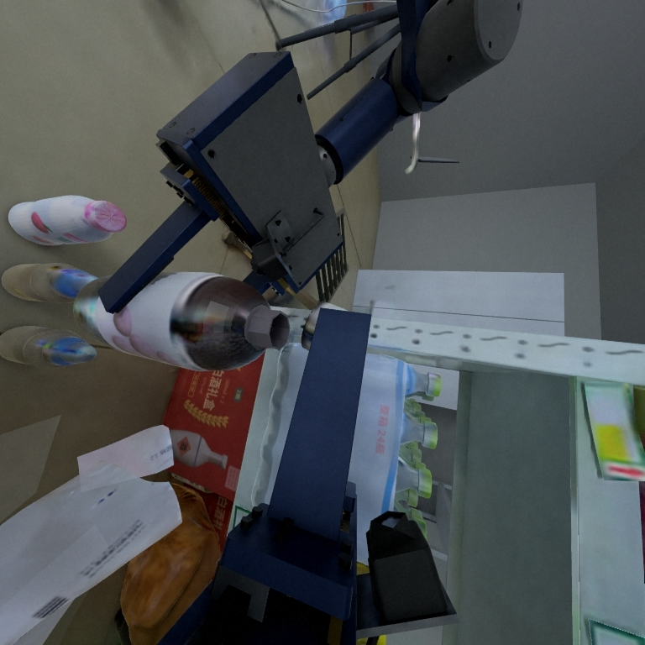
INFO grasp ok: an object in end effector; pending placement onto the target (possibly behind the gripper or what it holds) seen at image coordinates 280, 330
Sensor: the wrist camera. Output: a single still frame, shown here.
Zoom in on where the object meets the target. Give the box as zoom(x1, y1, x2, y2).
zoom(220, 260, 320, 360)
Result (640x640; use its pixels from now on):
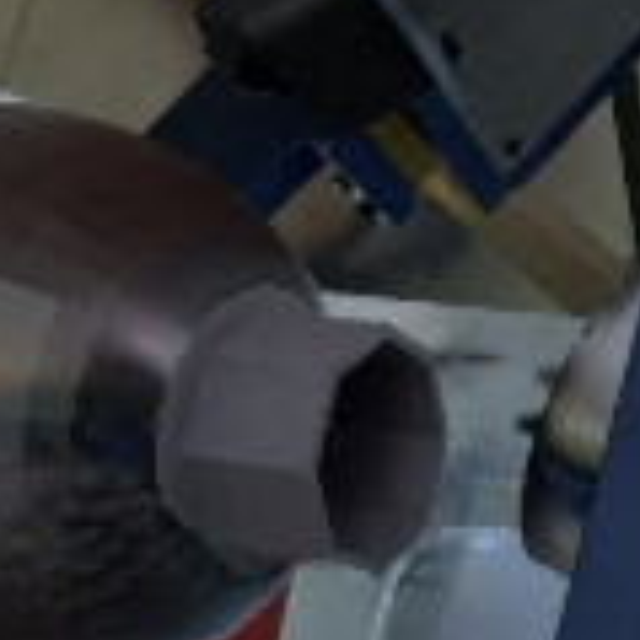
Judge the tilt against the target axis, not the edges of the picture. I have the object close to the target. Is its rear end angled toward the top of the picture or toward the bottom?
Bottom
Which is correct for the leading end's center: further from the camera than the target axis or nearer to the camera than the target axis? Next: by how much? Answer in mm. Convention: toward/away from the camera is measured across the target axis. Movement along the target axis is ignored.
0.5 mm further
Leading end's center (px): (610, 416)
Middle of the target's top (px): (385, 451)
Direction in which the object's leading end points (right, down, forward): [-0.87, -0.37, 0.33]
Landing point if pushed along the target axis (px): (395, 391)
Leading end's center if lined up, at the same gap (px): (600, 480)
